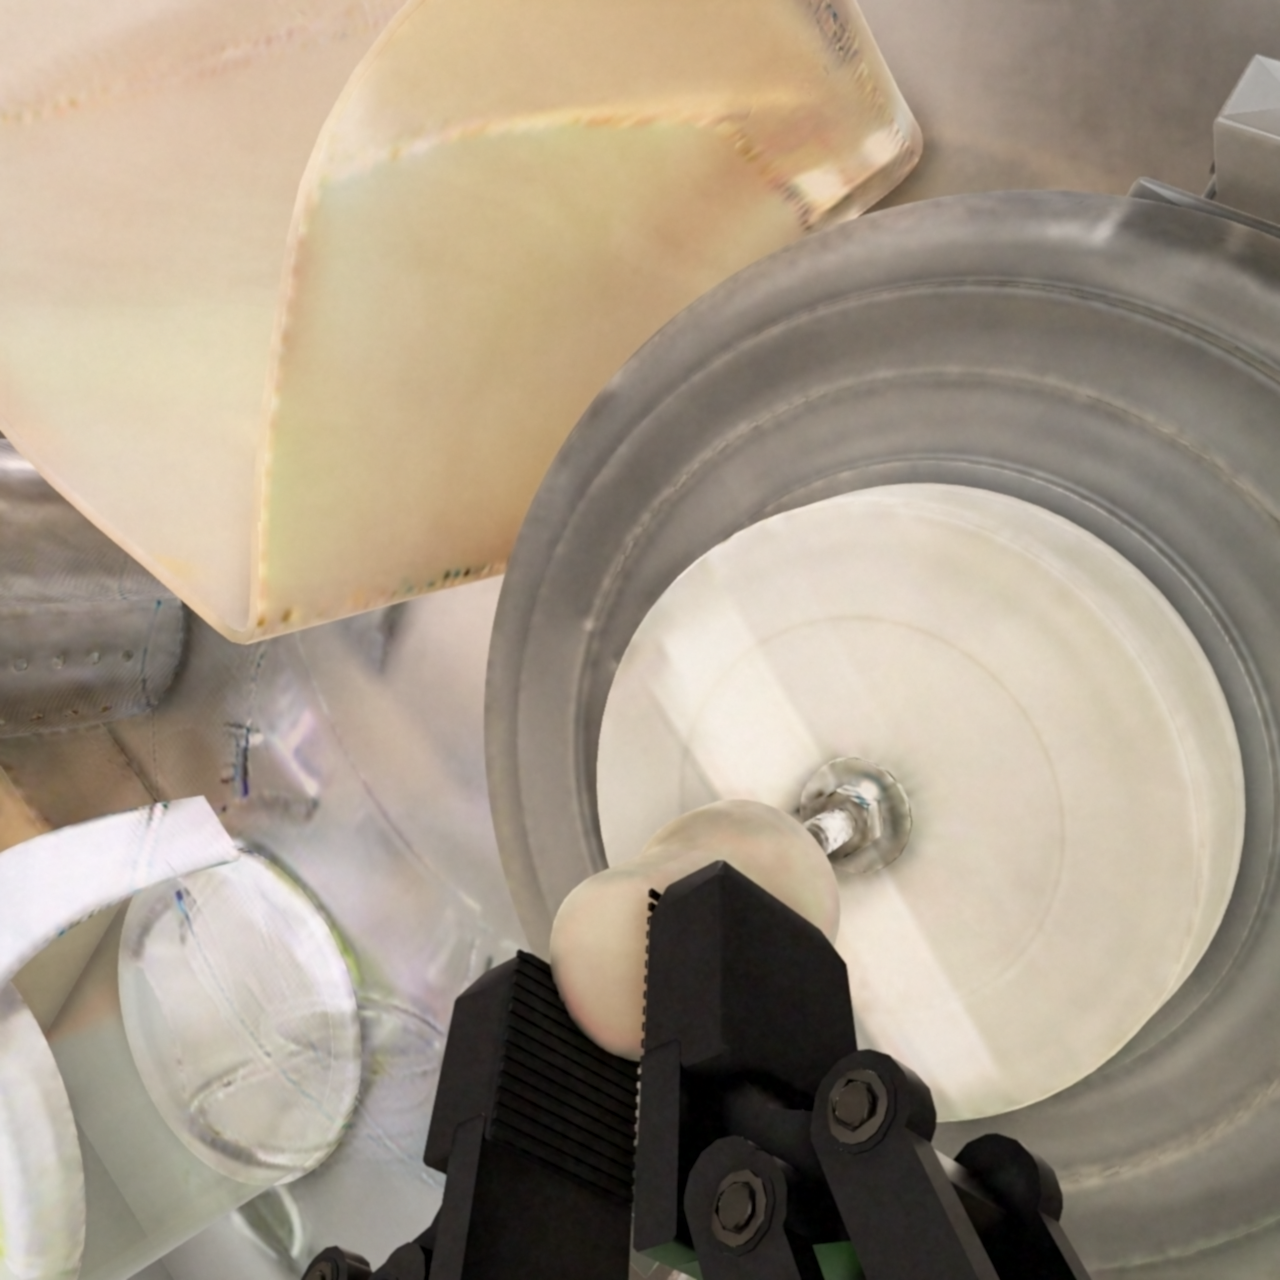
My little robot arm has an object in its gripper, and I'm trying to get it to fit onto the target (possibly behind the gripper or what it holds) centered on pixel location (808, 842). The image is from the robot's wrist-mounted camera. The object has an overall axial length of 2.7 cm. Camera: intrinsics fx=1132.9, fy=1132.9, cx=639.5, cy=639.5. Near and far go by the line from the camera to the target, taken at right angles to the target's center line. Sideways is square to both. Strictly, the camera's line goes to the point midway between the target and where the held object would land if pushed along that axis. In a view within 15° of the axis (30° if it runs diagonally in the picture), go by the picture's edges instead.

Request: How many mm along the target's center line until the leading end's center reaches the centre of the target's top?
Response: 14.2 mm
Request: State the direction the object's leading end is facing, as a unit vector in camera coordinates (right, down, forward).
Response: [0.51, -0.06, 0.86]
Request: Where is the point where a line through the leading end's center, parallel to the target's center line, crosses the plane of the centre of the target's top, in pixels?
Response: (798, 865)
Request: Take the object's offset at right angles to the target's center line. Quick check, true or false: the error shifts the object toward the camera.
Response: False
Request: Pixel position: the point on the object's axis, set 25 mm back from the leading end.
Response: (633, 963)
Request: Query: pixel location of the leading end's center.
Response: (748, 896)
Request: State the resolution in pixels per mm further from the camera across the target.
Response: 7.4
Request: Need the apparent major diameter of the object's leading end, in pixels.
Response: 203 px
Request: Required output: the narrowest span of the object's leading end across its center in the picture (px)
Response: 171 px
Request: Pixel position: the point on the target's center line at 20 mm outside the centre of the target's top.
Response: (737, 885)
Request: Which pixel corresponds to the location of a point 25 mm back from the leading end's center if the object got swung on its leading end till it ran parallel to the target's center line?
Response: (633, 968)
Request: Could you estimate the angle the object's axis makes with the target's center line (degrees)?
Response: 1.0 degrees
